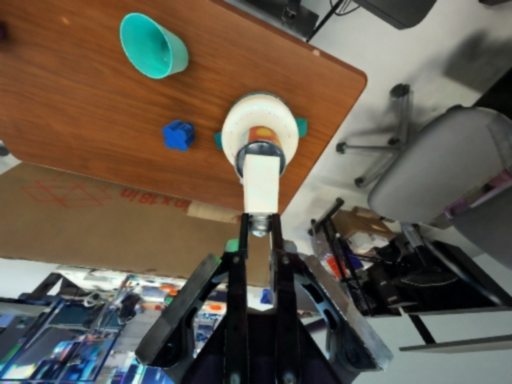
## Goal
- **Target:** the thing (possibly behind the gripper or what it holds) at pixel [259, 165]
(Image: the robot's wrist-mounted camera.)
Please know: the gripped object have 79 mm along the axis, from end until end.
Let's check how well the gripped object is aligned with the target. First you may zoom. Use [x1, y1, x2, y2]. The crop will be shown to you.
[170, 80, 340, 250]
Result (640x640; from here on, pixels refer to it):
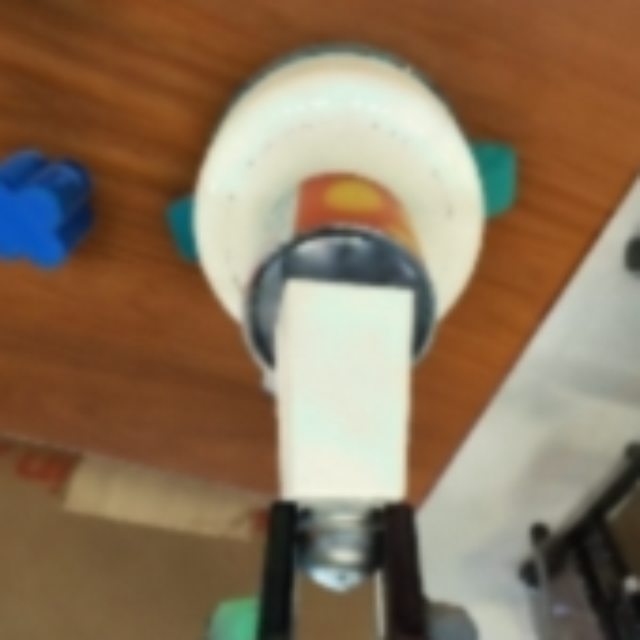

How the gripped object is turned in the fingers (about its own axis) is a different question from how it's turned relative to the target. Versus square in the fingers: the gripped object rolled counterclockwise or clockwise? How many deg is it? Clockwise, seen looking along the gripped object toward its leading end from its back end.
Clockwise, 10°

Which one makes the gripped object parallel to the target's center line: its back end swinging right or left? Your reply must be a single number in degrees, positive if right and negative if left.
1

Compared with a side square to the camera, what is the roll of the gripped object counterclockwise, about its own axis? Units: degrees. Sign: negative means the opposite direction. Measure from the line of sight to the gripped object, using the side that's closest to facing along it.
-12

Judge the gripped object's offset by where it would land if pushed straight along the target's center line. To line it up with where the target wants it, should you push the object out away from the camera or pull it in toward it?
Push out

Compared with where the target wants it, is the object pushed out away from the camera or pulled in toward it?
Pulled in

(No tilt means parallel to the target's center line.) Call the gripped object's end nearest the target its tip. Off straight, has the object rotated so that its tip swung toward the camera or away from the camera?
Toward the camera

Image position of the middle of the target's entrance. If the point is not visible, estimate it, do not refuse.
x=338, y=322

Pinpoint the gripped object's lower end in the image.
x=339, y=311

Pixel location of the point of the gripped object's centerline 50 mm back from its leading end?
x=340, y=477

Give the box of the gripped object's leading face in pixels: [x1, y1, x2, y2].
[274, 275, 415, 339]

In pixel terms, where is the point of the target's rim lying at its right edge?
x=426, y=319

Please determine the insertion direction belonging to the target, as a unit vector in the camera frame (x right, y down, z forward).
[0.01, -0.64, 0.77]

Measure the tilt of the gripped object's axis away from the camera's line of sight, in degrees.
63°

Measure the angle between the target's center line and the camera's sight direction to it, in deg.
30°

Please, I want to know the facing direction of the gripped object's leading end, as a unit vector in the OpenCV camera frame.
[0.00, -0.96, 0.27]

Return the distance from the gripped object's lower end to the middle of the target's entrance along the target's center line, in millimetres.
13.7 mm

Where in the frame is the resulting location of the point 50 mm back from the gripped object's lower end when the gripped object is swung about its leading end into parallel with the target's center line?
x=342, y=417

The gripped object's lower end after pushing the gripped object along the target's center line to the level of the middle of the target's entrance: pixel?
x=338, y=290
